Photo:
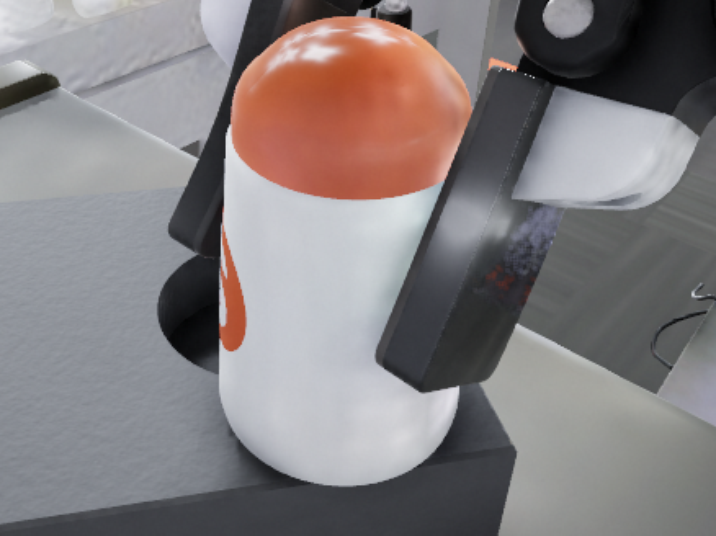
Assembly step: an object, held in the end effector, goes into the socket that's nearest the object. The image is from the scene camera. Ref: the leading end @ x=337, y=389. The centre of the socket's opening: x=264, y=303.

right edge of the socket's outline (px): x=372, y=309
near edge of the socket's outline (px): x=256, y=382
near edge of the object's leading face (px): x=337, y=489
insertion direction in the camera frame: [-0.03, 0.86, 0.50]
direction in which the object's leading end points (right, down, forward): [0.00, 0.85, 0.53]
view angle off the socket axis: 50°
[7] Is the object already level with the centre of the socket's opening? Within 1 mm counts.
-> yes
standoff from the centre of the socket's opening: 1.0 mm
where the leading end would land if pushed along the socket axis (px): x=336, y=394
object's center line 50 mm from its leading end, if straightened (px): x=361, y=91
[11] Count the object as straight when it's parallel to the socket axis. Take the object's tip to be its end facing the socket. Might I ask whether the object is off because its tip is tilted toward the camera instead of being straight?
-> No
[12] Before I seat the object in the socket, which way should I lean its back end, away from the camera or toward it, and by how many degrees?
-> Away from the camera, by 2 degrees.
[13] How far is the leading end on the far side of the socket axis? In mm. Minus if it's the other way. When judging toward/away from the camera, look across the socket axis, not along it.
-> -19.7
